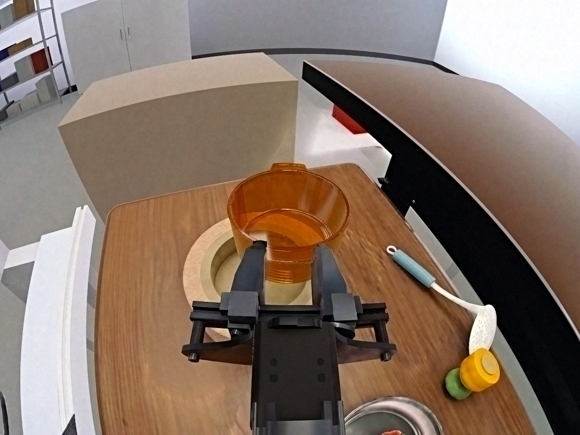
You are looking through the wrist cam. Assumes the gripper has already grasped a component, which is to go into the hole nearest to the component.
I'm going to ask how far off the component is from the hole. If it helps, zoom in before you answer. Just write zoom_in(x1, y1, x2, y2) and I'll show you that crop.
zoom_in(120, 150, 350, 380)
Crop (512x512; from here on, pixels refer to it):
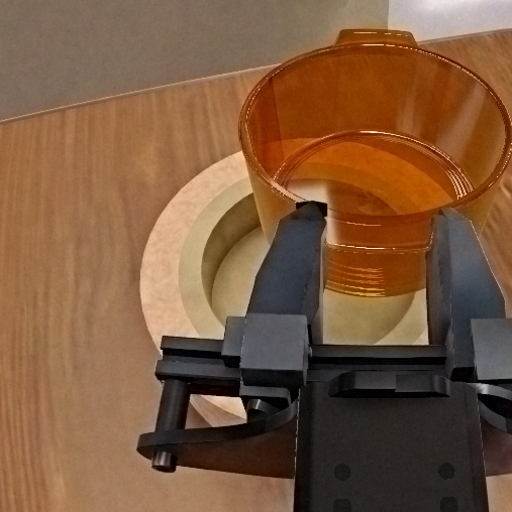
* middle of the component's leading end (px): (372, 205)
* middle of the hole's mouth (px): (309, 261)
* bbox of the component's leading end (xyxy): [260, 131, 482, 299]
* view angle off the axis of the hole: 33 deg
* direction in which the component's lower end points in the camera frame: [-0.05, 0.73, 0.68]
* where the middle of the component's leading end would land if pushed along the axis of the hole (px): (368, 248)
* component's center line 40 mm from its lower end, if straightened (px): (378, 122)

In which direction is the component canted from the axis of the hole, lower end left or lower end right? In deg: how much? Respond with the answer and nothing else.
right, 1 deg

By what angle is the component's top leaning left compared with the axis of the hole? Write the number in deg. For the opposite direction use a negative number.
+1

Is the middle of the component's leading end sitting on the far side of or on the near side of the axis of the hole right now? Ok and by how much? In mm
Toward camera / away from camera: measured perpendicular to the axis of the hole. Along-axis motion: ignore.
far side, 6.3 mm

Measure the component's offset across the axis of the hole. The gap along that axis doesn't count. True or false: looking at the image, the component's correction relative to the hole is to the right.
False

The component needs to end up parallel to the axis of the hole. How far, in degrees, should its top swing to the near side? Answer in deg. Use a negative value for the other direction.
+4
